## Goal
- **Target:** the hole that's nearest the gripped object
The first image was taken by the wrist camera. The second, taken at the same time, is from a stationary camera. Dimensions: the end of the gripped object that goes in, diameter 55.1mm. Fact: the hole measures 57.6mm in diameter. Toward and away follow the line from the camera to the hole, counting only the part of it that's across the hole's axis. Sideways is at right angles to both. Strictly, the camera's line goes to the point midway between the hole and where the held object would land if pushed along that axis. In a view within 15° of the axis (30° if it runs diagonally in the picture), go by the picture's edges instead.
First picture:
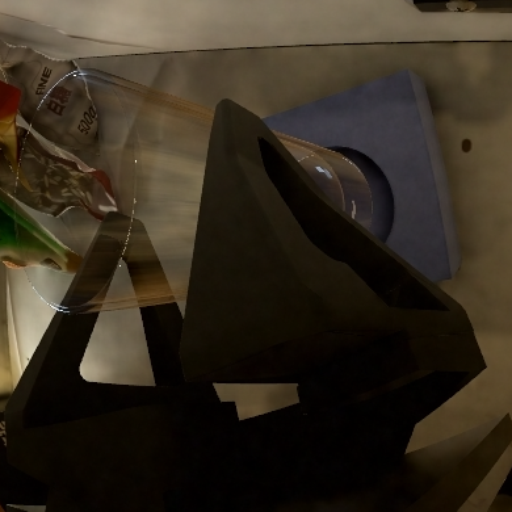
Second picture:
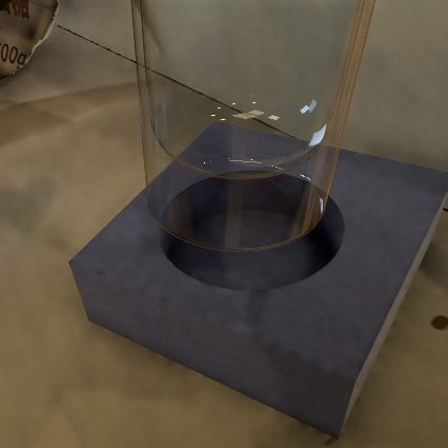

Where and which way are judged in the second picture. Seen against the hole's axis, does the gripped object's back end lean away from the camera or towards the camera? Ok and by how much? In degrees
Away, 6°
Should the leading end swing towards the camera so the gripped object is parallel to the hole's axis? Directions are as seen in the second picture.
No
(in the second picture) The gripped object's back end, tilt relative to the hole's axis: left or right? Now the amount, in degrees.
Right, 4°
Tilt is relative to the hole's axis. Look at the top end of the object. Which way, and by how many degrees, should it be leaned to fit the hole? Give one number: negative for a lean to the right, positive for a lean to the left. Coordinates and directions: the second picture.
+4°
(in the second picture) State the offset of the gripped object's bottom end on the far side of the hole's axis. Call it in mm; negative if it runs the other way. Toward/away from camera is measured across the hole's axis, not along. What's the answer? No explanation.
4
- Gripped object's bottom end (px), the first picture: (317, 209)
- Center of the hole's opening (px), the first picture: (334, 208)
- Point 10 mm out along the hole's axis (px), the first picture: (324, 211)
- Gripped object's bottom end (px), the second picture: (234, 202)
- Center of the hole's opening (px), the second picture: (248, 223)
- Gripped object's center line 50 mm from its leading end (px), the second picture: (247, 26)
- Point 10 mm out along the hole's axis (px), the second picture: (248, 197)
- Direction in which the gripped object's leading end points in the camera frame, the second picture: [0.03, 0.73, 0.68]
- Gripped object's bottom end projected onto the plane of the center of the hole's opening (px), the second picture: (234, 215)
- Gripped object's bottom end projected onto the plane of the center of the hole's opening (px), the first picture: (323, 208)
